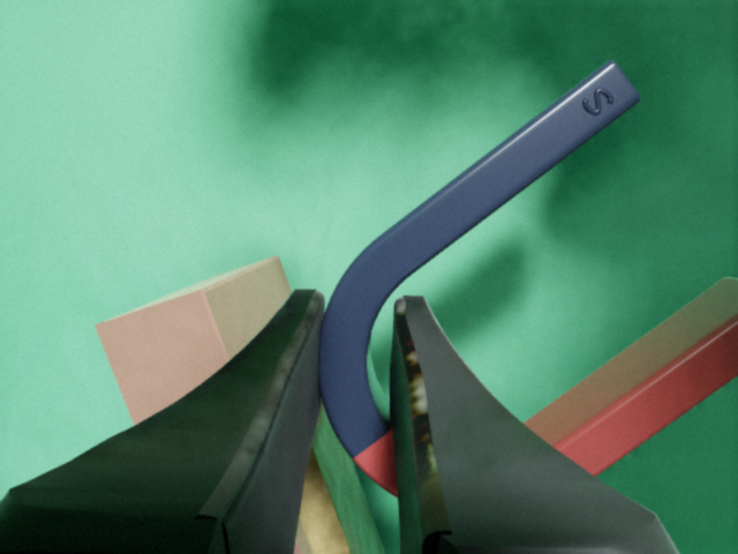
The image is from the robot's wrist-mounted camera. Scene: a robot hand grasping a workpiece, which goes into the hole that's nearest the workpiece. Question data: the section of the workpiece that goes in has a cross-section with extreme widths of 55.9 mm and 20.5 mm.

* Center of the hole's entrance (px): [302, 468]
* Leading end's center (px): [352, 440]
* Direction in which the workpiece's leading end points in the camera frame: [-0.79, 0.60, 0.07]
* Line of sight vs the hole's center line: 71°
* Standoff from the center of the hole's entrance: 19.1 mm
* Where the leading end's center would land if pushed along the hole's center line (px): [264, 465]
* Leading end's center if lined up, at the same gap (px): [379, 446]
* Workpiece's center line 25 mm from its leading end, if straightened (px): [474, 405]
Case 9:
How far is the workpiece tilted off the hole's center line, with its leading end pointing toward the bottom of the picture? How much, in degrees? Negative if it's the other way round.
20
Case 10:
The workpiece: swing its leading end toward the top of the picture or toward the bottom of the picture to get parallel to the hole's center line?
Up
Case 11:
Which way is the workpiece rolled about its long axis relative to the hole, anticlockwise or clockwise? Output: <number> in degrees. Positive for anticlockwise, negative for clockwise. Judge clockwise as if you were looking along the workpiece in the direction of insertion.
-2
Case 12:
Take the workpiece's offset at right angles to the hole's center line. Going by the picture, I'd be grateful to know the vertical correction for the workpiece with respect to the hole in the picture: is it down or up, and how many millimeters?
Down, 2.8 mm
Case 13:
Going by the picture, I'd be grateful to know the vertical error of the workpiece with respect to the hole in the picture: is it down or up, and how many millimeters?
Up, 2.8 mm
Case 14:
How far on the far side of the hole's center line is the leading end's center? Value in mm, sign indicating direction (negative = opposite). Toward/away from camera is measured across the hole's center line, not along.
-22.2
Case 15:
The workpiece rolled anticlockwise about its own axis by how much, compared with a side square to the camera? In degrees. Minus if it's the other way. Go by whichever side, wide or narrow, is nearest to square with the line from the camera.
13
